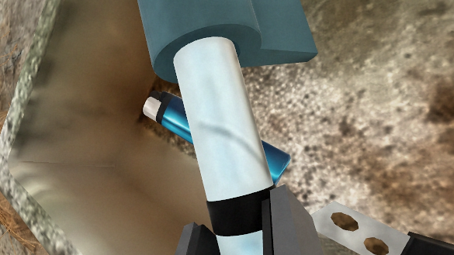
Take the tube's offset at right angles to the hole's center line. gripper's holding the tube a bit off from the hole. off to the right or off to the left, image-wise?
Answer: to the left
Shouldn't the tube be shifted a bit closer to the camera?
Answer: No
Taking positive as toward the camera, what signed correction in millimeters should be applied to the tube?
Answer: -5.8 mm
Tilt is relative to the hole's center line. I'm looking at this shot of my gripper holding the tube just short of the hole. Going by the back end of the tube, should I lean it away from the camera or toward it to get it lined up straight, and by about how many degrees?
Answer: Toward the camera, 2°
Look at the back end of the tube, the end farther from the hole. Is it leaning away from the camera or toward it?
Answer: Away
